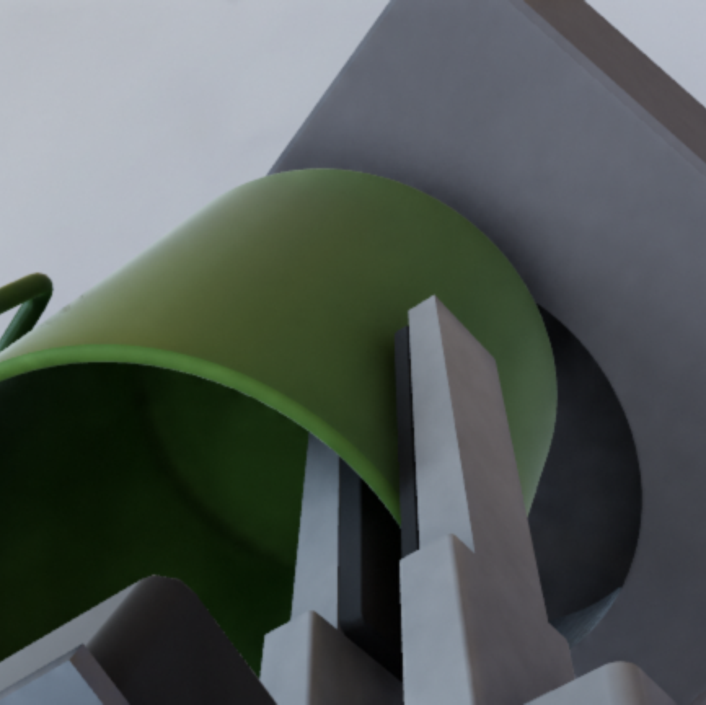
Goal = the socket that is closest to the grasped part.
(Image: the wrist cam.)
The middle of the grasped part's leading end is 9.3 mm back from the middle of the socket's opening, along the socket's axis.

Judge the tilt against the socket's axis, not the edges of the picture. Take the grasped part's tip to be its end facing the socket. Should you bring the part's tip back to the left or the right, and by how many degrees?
The right, 11°

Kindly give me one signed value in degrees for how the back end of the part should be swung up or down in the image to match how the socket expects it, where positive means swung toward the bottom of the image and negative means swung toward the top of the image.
-6°

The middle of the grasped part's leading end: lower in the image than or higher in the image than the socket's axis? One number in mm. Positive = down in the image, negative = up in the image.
-18.9

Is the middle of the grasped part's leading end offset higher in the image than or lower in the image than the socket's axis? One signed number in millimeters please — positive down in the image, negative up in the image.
-18.9
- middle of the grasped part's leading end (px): (339, 382)
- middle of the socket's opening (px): (429, 478)
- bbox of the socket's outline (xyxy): [239, 263, 640, 682]
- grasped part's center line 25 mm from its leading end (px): (299, 438)
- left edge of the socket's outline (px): (238, 453)
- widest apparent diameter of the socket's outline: 437 px
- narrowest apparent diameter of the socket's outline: 381 px
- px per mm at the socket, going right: 5.2
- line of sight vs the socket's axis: 29°
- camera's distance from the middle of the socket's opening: 27.2 cm
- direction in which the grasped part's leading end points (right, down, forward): [0.19, -0.34, 0.92]
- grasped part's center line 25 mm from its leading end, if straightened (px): (270, 420)
